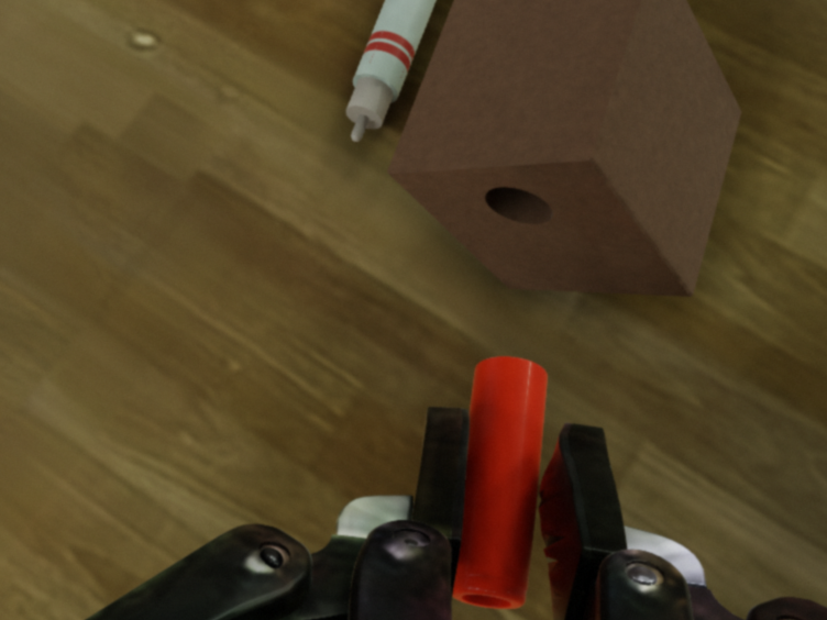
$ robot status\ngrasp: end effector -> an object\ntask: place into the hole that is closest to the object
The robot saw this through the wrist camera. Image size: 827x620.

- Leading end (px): [511, 372]
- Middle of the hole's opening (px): [518, 206]
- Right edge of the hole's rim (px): [552, 216]
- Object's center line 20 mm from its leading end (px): [500, 467]
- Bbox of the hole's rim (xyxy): [485, 187, 552, 224]
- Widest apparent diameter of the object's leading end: 73 px
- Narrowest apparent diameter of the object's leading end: 31 px
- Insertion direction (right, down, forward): [0.33, -0.90, 0.27]
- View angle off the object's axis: 64°
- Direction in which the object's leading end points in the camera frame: [0.16, -0.88, 0.45]
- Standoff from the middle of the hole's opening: 37 mm
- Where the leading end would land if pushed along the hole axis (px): [562, 210]
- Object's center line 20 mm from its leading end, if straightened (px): [480, 467]

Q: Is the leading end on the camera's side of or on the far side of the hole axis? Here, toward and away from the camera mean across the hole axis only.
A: Camera's side

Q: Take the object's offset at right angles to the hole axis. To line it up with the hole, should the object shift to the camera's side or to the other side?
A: the other side

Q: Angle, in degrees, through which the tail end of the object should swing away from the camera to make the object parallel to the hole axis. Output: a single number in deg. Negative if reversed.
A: +10

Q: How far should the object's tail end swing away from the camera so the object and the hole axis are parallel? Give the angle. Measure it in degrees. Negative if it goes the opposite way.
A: +10

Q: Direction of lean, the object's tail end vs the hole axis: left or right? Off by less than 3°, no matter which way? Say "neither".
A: Right

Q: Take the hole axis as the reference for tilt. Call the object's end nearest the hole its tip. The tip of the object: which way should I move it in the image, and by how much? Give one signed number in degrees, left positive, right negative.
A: -10°

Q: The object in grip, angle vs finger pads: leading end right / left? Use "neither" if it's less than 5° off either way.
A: neither
